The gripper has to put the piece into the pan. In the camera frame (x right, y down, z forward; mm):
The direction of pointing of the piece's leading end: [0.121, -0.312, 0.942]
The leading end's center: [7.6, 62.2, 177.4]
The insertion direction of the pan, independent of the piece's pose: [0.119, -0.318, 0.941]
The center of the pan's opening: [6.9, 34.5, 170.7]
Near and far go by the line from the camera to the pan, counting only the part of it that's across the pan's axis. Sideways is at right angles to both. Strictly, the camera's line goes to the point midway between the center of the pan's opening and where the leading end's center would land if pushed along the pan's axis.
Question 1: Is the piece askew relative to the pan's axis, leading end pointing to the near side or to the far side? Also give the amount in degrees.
0°
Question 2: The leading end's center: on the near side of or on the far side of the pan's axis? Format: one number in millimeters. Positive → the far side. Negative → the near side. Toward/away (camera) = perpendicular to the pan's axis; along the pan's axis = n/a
28.2
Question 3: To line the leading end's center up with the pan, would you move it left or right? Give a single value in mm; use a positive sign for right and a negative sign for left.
-3.9
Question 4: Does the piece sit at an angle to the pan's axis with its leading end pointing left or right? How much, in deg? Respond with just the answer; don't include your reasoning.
0°
